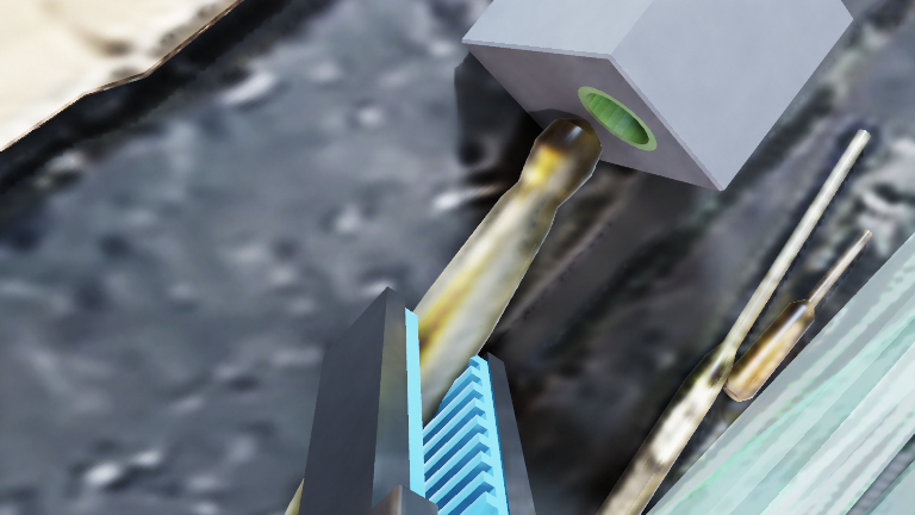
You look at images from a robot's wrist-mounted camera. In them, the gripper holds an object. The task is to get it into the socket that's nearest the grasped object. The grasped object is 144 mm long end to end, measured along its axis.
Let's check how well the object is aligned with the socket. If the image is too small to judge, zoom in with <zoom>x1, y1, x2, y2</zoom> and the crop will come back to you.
<zoom>430, 50, 700, 320</zoom>
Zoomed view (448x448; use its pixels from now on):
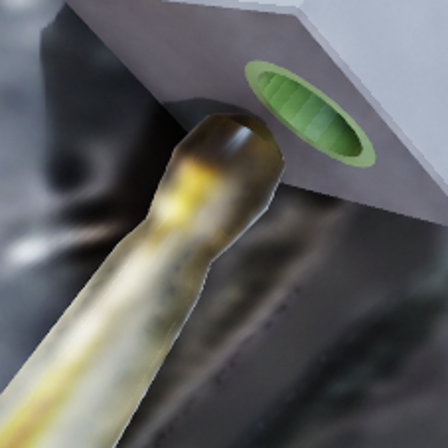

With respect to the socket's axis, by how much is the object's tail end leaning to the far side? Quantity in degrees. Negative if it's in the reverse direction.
1

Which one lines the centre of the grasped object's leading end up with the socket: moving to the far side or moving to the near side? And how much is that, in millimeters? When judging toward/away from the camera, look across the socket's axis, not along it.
Near side, 9.7 mm

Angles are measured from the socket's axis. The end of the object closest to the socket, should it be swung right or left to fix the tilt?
It should be swung right.

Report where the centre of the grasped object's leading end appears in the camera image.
[257, 127]

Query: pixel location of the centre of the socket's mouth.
[309, 114]

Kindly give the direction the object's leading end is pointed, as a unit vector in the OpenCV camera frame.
[0.57, -0.82, 0.10]

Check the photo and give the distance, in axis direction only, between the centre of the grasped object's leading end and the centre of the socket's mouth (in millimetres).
1.2 mm

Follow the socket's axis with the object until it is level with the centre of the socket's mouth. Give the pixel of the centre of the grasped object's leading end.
[264, 118]

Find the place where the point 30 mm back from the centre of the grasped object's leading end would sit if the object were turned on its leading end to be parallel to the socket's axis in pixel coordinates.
[73, 361]

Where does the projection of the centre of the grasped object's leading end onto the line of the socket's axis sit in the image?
[302, 124]
